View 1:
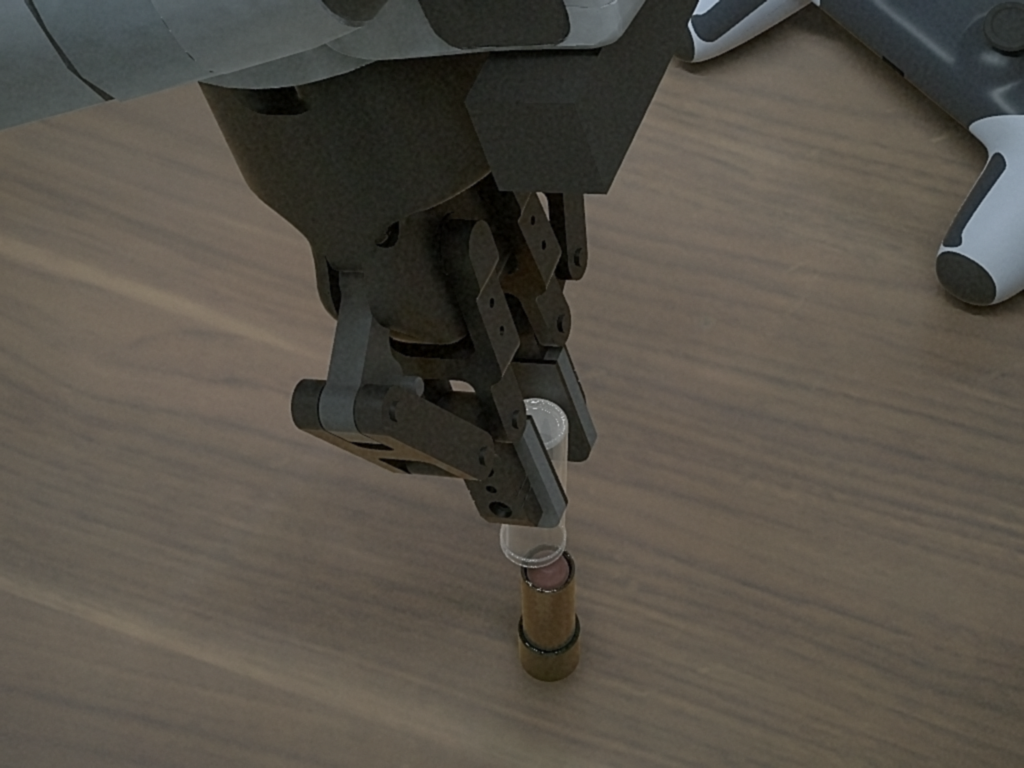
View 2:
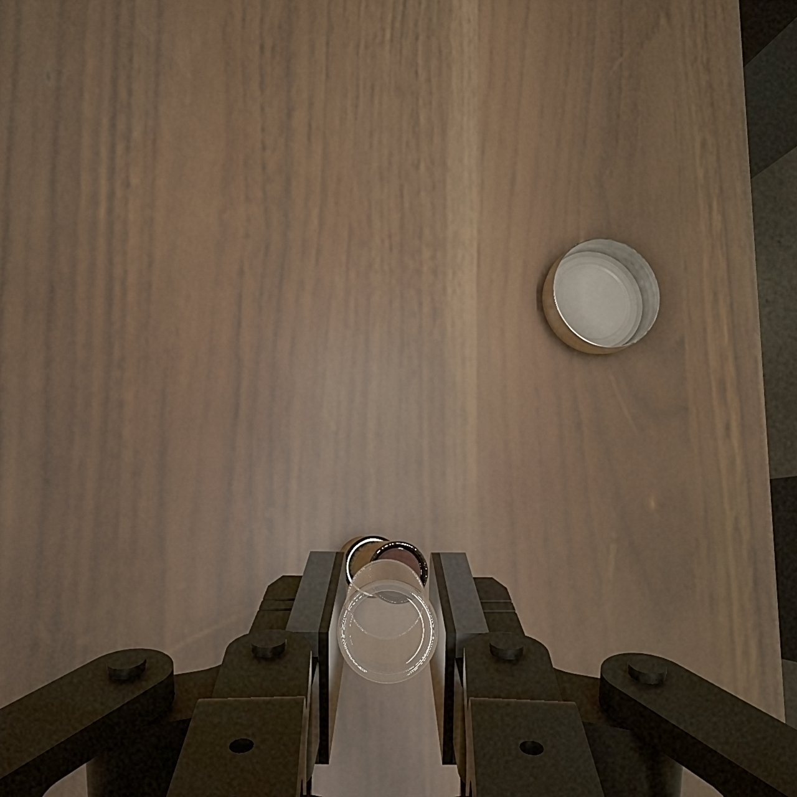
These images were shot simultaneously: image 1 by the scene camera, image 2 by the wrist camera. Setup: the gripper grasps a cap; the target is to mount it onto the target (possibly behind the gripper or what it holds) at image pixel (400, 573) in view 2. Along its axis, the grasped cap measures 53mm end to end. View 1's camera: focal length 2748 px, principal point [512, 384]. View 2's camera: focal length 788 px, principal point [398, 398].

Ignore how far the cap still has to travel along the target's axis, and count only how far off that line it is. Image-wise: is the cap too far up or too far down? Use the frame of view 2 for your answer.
Too far down
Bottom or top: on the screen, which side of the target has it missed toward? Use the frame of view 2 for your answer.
bottom
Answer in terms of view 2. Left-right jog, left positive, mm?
-4.0 mm
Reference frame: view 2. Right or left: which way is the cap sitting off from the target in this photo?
left
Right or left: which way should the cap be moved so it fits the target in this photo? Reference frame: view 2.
right
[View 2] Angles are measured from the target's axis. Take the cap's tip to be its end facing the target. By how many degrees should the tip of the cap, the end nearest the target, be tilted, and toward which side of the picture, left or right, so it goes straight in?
9° to the left
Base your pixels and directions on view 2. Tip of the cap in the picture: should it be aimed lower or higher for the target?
lower
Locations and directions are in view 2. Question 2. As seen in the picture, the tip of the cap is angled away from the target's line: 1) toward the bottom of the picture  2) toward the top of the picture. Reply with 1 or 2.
2
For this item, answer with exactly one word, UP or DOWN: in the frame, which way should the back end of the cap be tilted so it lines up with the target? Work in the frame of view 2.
UP
